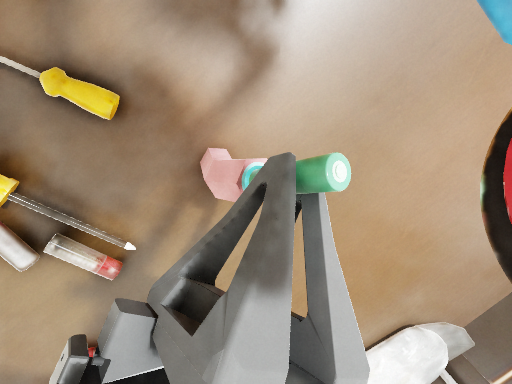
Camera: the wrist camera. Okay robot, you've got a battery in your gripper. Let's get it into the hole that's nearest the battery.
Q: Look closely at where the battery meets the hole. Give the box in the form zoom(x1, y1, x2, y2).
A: zoom(210, 120, 350, 260)
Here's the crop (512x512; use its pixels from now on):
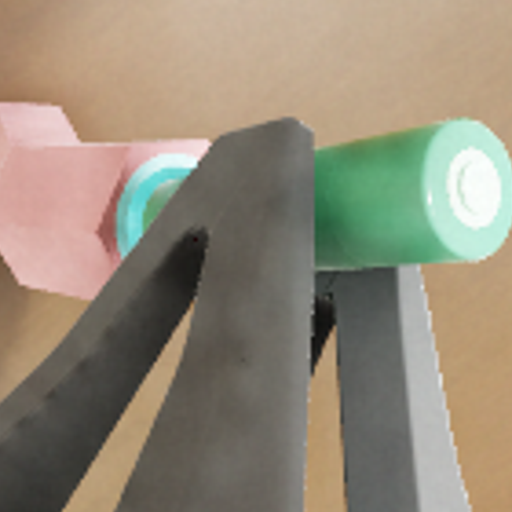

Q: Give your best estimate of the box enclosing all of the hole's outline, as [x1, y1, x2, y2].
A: [126, 166, 220, 281]

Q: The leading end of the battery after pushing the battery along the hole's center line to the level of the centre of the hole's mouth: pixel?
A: (160,227)

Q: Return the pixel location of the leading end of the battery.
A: (181,229)

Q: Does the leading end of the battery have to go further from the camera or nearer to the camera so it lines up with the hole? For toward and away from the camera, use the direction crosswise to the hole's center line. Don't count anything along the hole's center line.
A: further

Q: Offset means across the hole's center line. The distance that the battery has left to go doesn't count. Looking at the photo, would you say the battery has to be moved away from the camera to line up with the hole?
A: Yes

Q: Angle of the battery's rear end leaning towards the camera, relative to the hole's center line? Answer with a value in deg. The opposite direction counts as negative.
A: 1

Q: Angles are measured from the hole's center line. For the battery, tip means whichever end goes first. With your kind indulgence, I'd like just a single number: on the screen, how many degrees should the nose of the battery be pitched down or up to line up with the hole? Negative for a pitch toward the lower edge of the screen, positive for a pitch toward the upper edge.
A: +8°

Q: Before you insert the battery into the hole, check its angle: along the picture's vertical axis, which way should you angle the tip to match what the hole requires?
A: Up

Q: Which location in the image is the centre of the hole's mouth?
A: (175,223)

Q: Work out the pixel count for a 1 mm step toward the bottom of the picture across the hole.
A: 7.0

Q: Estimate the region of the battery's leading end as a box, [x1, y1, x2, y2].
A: [139, 178, 221, 279]

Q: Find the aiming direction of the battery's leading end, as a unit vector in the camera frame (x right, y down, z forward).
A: [-0.57, 0.05, 0.82]

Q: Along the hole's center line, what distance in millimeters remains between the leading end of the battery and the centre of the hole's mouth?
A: 5.1 mm

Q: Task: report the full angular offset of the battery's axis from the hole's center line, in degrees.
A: 8°
